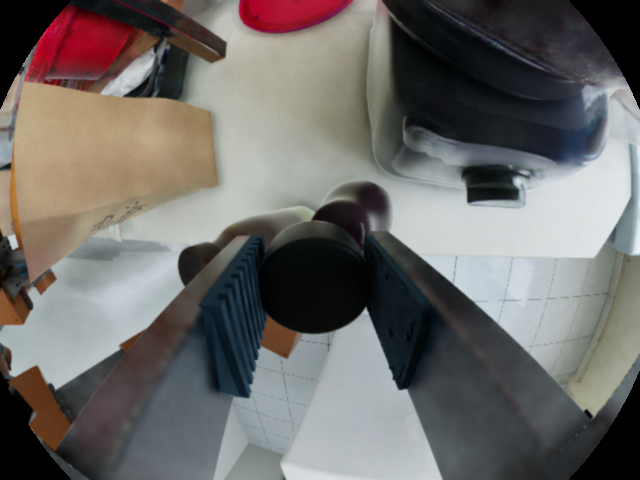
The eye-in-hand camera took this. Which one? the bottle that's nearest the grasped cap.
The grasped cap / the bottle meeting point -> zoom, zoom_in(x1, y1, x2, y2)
zoom_in(220, 150, 400, 330)
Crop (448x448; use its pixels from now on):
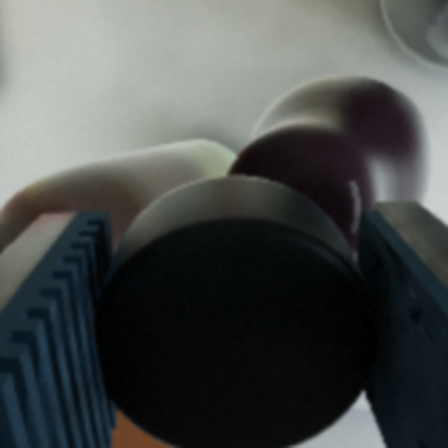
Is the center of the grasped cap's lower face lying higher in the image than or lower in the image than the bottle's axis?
Lower
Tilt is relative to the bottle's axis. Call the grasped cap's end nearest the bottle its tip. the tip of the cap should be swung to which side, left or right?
right
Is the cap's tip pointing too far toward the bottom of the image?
No
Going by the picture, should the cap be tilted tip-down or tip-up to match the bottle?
tip-down
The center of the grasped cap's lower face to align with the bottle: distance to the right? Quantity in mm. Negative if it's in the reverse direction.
2
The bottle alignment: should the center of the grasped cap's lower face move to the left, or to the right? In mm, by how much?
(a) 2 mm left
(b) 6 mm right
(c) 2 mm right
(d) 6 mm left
c
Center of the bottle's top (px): [289, 210]
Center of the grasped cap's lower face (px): [232, 291]
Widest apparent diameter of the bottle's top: 131 px
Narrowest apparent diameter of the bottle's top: 125 px
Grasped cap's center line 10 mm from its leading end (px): [235, 334]
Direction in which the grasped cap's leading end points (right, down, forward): [-0.05, -0.38, 0.92]
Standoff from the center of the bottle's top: 23 mm
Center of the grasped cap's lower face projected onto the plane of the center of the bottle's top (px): [275, 248]
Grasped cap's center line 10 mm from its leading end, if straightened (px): [206, 318]
